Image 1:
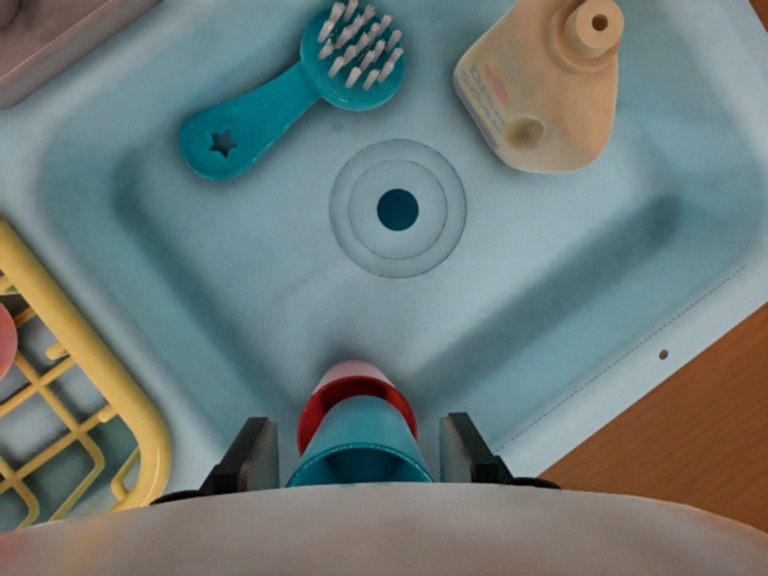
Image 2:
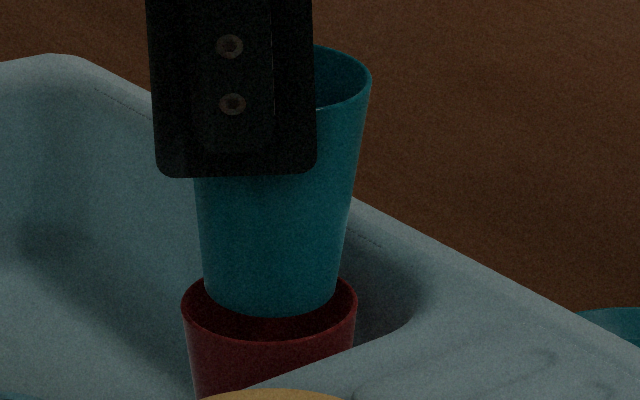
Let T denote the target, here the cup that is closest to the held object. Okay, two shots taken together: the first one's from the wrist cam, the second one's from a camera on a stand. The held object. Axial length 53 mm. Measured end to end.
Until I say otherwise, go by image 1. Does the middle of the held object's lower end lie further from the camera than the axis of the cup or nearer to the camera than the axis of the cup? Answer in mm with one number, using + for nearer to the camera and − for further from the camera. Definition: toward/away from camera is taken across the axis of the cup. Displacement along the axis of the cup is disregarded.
-0.4
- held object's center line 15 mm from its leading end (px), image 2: (271, 227)
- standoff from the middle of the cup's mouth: 3.3 mm
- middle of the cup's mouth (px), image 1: (357, 435)
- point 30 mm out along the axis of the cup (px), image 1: (360, 469)
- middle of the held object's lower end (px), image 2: (269, 283)
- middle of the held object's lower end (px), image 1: (363, 439)
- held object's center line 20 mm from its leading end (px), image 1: (362, 464)
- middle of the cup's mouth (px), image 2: (269, 300)
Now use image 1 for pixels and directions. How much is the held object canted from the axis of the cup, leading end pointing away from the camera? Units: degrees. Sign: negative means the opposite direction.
-3
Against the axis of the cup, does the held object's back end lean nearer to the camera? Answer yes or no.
no
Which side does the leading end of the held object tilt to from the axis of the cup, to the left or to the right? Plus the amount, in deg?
3° right
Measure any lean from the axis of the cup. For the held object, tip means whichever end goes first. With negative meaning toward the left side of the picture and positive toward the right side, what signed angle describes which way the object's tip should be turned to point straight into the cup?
-3°
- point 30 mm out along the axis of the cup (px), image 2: (266, 183)
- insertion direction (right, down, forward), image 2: [0.01, 0.91, 0.41]
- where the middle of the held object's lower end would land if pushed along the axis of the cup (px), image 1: (363, 435)
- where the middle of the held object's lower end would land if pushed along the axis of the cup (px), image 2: (270, 296)
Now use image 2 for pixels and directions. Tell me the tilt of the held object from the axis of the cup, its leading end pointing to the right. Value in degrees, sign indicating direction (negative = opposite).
-3
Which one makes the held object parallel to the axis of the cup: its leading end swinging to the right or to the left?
right
